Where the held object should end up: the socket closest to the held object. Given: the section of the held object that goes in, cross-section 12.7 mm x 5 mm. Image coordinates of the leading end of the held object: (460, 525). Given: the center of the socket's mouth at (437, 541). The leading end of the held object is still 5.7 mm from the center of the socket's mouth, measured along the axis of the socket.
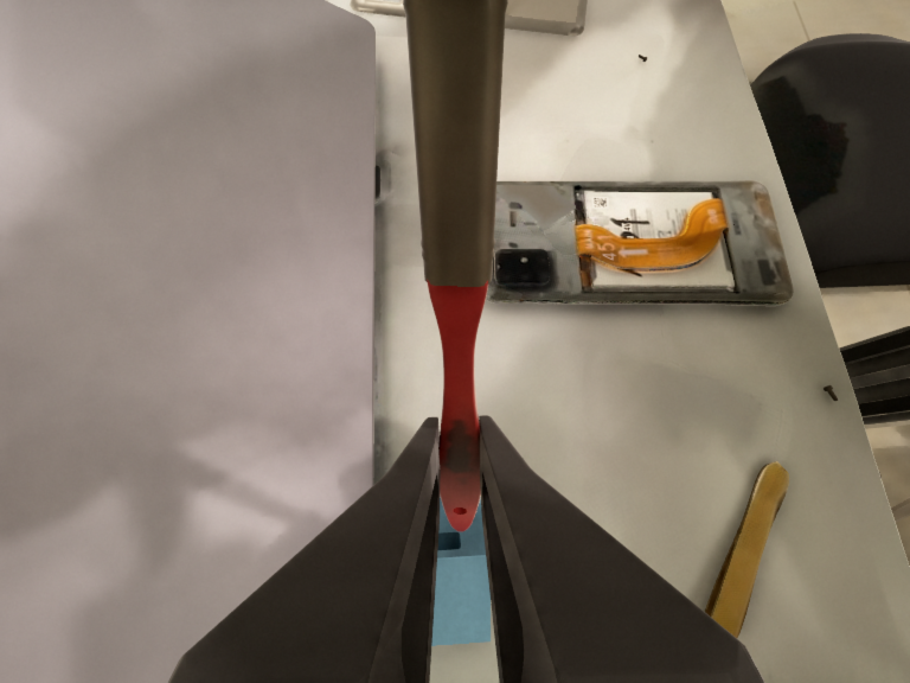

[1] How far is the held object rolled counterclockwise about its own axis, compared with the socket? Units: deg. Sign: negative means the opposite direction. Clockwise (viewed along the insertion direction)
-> -7

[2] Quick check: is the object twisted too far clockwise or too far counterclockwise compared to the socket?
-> clockwise

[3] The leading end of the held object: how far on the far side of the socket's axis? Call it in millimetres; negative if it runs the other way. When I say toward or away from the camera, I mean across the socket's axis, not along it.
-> 0.4

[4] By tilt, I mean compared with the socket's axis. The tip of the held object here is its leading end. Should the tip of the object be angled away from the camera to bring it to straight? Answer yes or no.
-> no

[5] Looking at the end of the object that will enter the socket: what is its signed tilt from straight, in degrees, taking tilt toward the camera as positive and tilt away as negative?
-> -23°

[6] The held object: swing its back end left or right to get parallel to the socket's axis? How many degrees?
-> 0 degrees

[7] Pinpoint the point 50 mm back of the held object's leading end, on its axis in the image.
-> (459, 432)

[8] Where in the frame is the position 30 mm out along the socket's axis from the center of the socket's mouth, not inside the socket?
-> (433, 463)

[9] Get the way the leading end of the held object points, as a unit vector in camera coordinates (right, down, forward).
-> [0.02, 0.76, 0.65]

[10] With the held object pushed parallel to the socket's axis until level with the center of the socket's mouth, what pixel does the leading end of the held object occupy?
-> (461, 539)
